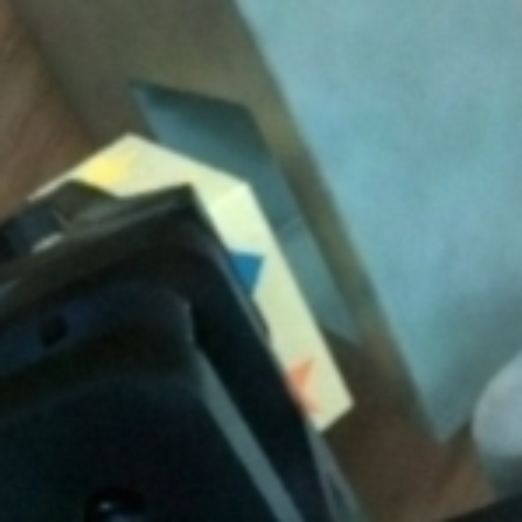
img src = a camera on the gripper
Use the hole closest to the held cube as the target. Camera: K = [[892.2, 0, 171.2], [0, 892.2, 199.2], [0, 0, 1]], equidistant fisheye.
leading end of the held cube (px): (238, 261)
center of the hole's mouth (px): (237, 204)
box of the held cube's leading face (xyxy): [131, 131, 356, 404]
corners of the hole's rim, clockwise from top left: (123, 77), (247, 103), (365, 349), (230, 272)
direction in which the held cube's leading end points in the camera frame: [0.80, -0.55, 0.23]
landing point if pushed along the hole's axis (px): (260, 244)
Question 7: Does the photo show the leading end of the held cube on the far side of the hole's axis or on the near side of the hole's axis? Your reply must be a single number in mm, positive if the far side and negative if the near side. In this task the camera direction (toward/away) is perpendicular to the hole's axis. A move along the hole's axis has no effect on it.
2.9
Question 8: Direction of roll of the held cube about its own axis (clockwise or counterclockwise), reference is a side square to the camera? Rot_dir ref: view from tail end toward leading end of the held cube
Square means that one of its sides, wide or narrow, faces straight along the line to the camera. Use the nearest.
clockwise
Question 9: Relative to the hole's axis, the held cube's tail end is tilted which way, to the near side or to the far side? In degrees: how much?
0.6 degrees to the far side
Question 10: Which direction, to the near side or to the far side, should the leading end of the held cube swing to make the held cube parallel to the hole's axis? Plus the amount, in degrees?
0.6 degrees to the far side
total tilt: 1.1 degrees
